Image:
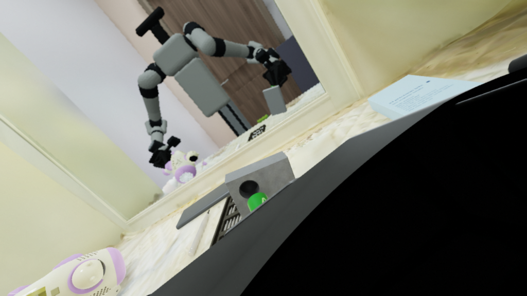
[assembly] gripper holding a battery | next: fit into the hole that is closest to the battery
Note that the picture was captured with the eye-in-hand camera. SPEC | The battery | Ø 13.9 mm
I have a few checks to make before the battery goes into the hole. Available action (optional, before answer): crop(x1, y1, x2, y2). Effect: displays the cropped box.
crop(220, 140, 320, 240)
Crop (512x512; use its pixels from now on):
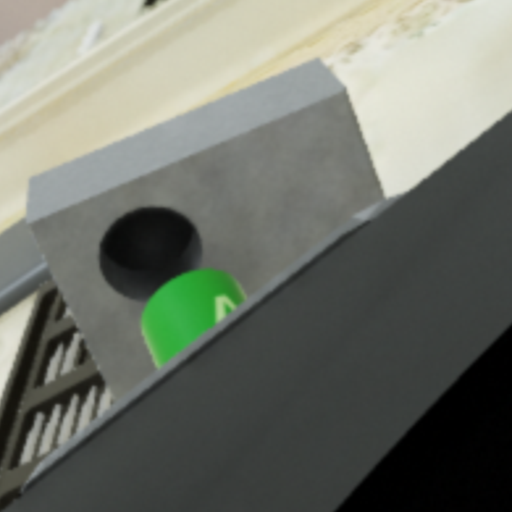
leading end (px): (188, 303)
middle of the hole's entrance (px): (151, 254)
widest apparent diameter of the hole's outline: 105 px
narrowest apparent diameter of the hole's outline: 94 px
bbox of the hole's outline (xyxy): [98, 206, 202, 301]
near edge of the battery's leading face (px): (183, 264)
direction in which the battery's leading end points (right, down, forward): [-0.37, -0.48, 0.79]
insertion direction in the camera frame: [-0.16, -0.26, 0.95]
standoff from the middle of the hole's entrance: 29.8 mm
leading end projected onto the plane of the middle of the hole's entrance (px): (164, 208)
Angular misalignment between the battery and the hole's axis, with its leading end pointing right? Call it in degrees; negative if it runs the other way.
-10
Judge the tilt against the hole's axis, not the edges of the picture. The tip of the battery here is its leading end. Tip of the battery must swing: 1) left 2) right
2
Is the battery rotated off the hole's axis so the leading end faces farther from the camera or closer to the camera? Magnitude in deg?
18 deg closer
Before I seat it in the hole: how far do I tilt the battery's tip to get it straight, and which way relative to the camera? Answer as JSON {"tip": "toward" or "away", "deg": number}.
{"tip": "away", "deg": 18}
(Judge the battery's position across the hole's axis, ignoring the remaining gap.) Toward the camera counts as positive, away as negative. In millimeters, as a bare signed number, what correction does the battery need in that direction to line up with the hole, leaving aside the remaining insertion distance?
-7.4
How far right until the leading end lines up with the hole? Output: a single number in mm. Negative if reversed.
-3.7
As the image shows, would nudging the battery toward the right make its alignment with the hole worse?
Yes
